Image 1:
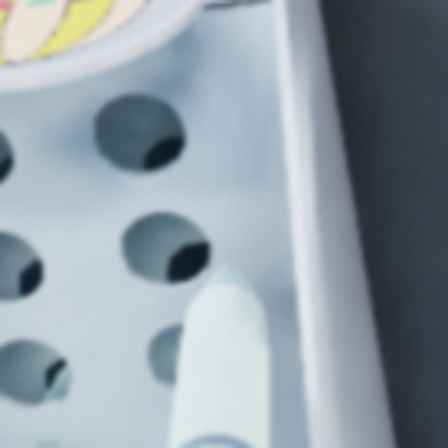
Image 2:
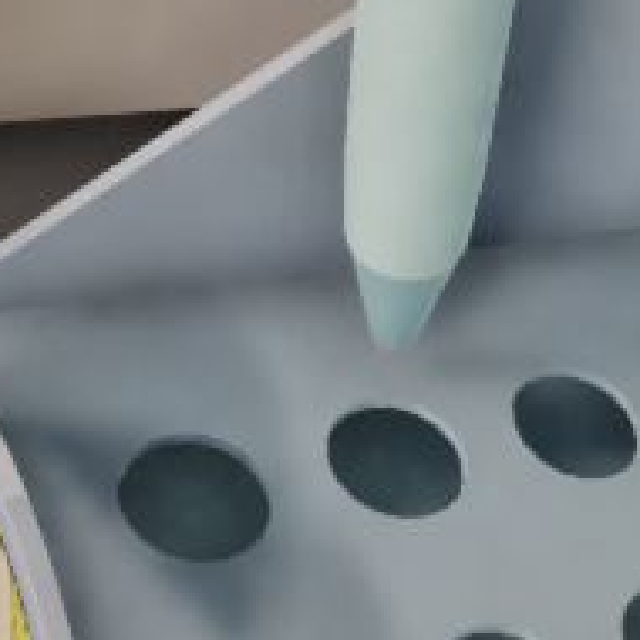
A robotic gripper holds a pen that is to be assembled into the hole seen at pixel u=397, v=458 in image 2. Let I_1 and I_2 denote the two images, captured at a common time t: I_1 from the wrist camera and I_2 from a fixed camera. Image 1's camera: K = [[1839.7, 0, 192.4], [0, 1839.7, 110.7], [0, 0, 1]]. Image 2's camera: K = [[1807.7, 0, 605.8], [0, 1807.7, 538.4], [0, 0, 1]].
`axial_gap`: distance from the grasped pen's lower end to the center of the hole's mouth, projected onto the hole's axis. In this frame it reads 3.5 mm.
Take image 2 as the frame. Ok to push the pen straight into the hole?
Not yet. Tilt the pen's back end 9° to the right and 2° away from the viewer, pivoting on its leading end. Move the pen 4 mm to the right and 7 mm toward the viewer. Then slide it straight in.
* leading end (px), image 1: [228, 270]
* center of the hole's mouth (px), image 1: [165, 250]
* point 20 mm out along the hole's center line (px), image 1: [149, 341]
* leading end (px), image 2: [391, 350]
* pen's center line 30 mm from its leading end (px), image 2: [427, 67]
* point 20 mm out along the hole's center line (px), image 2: [463, 299]
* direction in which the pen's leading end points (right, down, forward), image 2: [-0.18, 0.56, 0.81]
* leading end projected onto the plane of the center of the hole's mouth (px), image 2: [381, 376]
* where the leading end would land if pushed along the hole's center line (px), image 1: [230, 256]
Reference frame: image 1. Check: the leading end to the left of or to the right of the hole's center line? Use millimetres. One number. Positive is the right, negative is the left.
8
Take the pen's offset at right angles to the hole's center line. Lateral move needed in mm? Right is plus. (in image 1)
-8 mm
